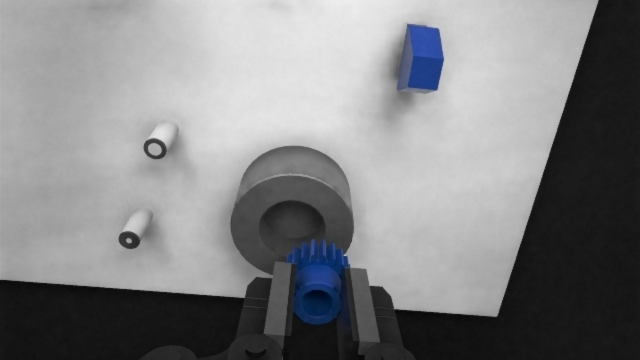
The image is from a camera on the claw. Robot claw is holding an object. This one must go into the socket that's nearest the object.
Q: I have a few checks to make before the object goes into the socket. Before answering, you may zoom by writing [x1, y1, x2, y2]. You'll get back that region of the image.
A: [260, 140, 480, 360]
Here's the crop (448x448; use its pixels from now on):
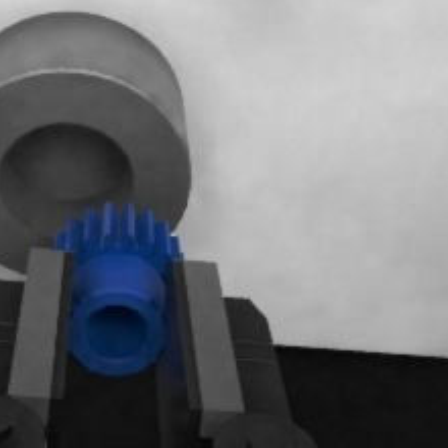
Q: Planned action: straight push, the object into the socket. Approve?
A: No. Tilt the object's back end 6° to the far side, pivoting on its leading end. Move the object 9 mm left and 7 mm to the near side. Then guide it straight in.
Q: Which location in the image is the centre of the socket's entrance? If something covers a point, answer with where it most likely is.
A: (65, 182)
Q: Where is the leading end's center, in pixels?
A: (116, 262)
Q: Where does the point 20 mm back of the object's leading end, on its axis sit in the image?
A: (116, 330)
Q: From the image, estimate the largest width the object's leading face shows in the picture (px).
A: 135 px
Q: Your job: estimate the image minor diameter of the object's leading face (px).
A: 117 px
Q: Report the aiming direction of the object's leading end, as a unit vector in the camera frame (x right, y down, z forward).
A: [-0.01, -0.36, 0.93]
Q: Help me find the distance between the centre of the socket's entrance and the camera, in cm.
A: 19.3 cm
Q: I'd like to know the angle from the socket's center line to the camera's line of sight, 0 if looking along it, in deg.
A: 33°
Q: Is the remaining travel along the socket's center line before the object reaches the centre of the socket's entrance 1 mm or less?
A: no
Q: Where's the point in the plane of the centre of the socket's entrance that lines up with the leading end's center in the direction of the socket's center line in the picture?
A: (116, 217)
